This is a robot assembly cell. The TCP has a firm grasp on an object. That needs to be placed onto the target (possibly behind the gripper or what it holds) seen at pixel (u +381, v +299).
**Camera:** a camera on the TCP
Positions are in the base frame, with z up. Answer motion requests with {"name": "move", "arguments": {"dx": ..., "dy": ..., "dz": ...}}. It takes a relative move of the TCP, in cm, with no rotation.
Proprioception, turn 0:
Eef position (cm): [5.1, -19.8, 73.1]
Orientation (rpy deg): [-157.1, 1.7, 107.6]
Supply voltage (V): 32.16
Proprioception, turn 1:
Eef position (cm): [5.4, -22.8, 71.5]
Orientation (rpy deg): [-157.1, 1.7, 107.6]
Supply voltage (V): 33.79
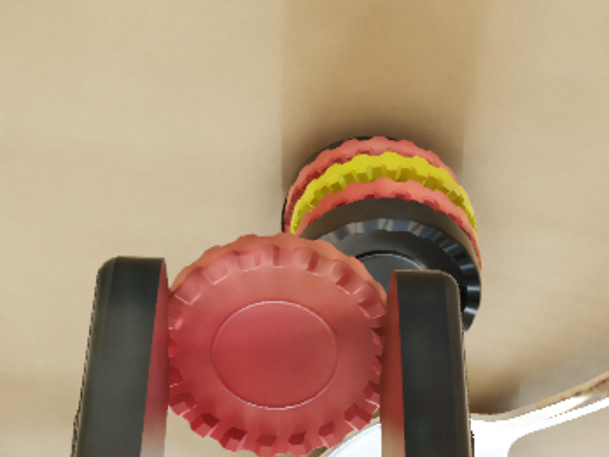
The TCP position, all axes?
[5.4, -22.8, 71.5]
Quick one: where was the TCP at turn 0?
[5.1, -19.8, 73.1]
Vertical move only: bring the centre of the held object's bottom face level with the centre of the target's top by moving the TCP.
{"name": "move", "arguments": {"dx": 0.0, "dy": 0.0, "dz": -2.6}}
